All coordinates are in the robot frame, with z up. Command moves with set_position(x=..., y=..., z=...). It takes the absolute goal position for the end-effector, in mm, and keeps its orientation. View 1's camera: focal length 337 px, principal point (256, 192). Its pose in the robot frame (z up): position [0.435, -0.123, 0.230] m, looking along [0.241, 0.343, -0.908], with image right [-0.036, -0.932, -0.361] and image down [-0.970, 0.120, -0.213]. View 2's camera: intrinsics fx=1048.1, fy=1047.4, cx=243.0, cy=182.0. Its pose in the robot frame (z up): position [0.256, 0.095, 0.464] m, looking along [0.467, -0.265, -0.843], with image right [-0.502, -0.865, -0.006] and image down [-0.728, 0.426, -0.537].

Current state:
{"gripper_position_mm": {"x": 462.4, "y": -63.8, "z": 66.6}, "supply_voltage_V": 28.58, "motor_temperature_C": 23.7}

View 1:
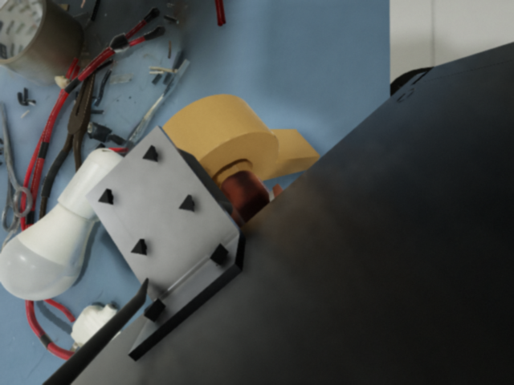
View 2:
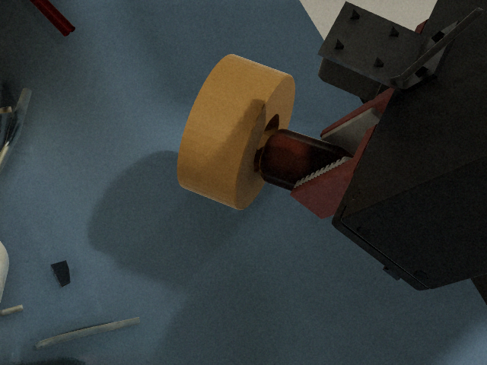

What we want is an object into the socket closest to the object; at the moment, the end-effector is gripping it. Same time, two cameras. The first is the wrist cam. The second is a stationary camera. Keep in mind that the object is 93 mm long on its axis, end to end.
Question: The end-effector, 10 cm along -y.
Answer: set_position(x=462.4, y=-163.8, z=66.6)
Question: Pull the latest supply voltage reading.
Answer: 28.58 V
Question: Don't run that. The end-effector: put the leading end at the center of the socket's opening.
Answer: set_position(x=463.8, y=-64.4, z=71.9)
